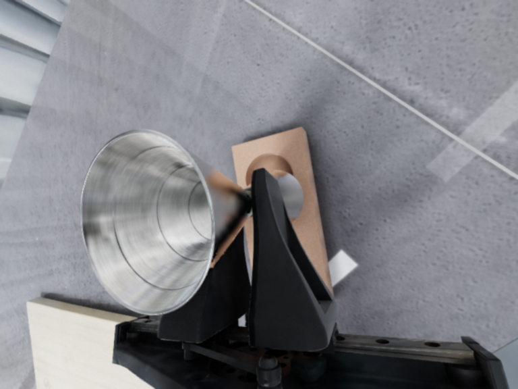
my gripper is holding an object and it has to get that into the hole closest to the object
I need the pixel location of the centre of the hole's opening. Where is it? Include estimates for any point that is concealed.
(268, 178)

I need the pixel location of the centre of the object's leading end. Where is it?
(275, 198)

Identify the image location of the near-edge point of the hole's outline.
(293, 176)

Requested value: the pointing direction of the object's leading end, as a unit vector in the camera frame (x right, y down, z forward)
[0.38, -0.04, 0.92]

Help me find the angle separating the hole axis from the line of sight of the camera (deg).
20 degrees

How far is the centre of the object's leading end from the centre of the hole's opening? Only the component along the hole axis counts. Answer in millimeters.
Can't tell exactly at this size: roughly 30 to 51 mm. A closer look would settle it.

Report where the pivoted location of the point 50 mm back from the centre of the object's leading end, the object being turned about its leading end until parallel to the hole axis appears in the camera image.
(245, 204)

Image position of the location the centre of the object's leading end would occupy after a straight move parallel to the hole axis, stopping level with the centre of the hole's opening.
(287, 195)

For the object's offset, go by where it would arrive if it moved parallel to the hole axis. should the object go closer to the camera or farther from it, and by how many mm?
farther from the camera, 16 mm

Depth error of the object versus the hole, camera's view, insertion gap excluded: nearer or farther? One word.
nearer

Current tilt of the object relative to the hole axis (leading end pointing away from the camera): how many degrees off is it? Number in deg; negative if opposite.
0

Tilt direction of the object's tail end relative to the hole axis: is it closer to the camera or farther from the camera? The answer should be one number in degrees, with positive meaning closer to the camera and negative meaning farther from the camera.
0
